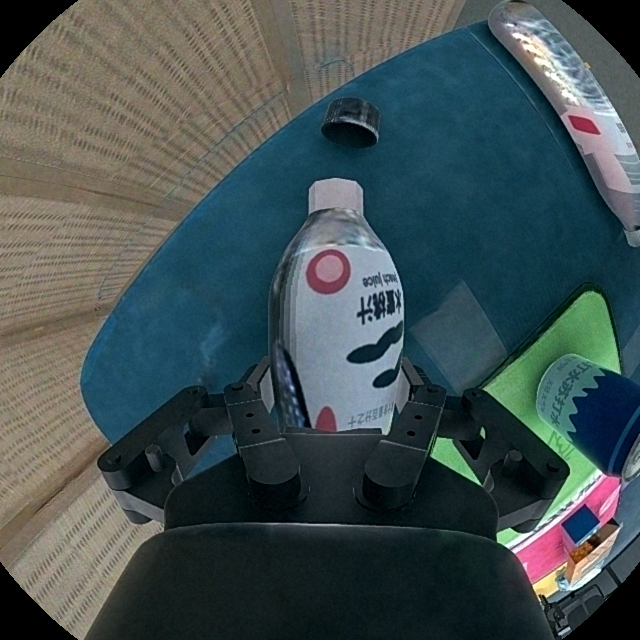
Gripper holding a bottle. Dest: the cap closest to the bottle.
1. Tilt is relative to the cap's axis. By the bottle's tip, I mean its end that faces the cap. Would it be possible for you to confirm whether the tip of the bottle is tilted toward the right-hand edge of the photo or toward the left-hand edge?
It is tilted toward the left-hand edge.
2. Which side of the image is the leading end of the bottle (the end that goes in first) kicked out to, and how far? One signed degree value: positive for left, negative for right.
12°
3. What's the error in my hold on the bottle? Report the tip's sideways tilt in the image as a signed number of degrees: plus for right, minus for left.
-12°
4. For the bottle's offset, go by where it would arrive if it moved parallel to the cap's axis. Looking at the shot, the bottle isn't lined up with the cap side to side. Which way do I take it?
Right
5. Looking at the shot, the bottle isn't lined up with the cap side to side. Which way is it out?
Left
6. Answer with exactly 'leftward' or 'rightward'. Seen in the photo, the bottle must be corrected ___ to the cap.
rightward
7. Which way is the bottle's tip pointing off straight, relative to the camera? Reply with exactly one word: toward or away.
away
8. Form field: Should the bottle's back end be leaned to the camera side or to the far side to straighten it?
The back end should be leaned 7° to the far side.
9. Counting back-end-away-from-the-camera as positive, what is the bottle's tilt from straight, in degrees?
-7 degrees
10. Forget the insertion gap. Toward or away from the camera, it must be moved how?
Away from the camera
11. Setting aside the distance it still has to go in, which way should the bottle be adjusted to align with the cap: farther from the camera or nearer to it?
Farther
